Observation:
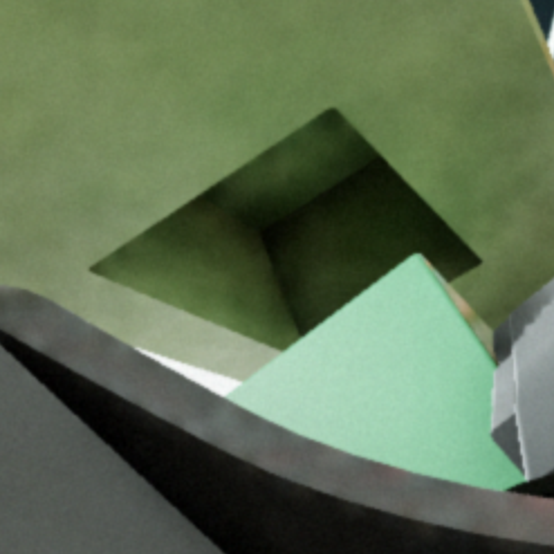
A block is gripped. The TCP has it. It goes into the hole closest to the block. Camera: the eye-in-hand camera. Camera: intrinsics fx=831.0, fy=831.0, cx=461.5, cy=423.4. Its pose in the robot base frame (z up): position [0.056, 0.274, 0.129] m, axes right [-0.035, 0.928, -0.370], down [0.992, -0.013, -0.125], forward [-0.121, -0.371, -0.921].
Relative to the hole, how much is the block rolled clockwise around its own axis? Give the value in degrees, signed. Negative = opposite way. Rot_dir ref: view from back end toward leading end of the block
5
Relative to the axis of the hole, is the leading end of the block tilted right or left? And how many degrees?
10 degrees left
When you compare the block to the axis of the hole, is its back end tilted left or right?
Right
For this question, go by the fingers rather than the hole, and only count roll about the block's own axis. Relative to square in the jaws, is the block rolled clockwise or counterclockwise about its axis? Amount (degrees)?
8 degrees clockwise
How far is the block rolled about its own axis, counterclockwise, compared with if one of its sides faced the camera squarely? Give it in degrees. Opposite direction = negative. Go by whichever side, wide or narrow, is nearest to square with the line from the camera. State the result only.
11
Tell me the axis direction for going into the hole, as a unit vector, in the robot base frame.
[-0.89, -0.45, 0.00]
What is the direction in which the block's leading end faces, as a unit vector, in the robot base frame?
[-0.81, -0.57, 0.14]
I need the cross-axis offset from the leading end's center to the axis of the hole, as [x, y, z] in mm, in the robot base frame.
[0.2, -0.3, 0.5]
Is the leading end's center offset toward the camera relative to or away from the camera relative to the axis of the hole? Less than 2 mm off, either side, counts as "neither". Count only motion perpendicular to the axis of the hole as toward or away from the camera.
neither
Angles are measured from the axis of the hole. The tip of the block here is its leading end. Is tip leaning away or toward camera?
toward
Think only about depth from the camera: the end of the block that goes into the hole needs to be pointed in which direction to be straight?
Away from the camera
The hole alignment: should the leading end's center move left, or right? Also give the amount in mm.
1 mm left
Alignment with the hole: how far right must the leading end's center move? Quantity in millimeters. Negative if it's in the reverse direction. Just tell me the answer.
-1
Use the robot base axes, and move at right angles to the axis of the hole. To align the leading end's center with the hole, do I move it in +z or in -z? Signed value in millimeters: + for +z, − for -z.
0
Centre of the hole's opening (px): (318, 265)
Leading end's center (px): (367, 372)
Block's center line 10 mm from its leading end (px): (418, 449)
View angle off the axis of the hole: 60 degrees
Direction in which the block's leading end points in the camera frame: [-0.55, -0.81, 0.18]
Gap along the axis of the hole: 14 mm
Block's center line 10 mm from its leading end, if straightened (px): (402, 456)
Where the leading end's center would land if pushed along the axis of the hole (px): (323, 265)
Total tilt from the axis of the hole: 11 degrees
